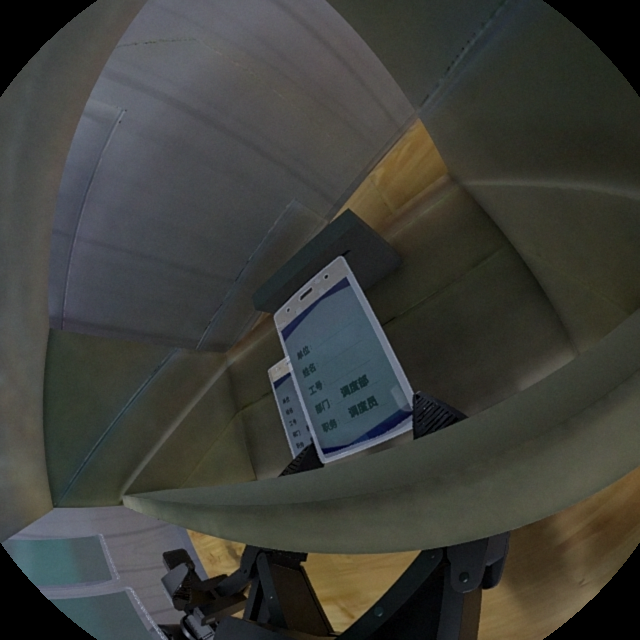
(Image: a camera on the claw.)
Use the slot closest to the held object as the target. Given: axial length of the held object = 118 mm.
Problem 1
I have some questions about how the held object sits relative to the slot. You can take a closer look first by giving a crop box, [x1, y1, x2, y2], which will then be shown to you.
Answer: [110, 120, 490, 500]
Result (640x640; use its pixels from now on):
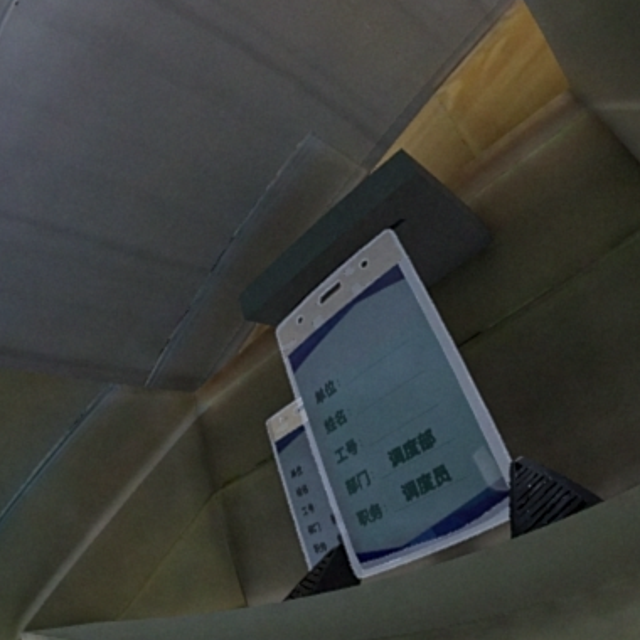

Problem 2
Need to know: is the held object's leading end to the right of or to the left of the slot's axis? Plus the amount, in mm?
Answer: 8.3 mm left

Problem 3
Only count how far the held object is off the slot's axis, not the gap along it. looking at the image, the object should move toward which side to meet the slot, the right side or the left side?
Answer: the right side

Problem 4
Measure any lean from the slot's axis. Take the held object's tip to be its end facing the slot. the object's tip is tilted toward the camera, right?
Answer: no

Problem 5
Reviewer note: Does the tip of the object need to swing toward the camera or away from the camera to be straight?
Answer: The tip needs to swing 3° toward the camera.

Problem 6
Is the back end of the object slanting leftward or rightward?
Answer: It slants rightward.

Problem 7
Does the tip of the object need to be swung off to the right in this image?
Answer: Yes.

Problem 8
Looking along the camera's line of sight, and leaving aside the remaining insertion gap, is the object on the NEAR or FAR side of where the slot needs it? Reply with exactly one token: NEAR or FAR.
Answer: NEAR

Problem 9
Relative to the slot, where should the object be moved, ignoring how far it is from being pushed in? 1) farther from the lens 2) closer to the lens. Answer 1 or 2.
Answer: 1

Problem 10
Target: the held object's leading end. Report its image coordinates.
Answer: (326, 281)

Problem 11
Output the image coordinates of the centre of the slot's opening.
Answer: (341, 267)

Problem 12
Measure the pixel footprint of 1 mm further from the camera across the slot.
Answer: 1.2

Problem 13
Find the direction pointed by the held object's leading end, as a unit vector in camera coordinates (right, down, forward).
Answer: [-0.33, -0.81, 0.48]

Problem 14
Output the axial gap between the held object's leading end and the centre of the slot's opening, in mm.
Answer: 10.3

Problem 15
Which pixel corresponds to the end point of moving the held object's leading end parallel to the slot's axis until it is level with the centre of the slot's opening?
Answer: (319, 263)
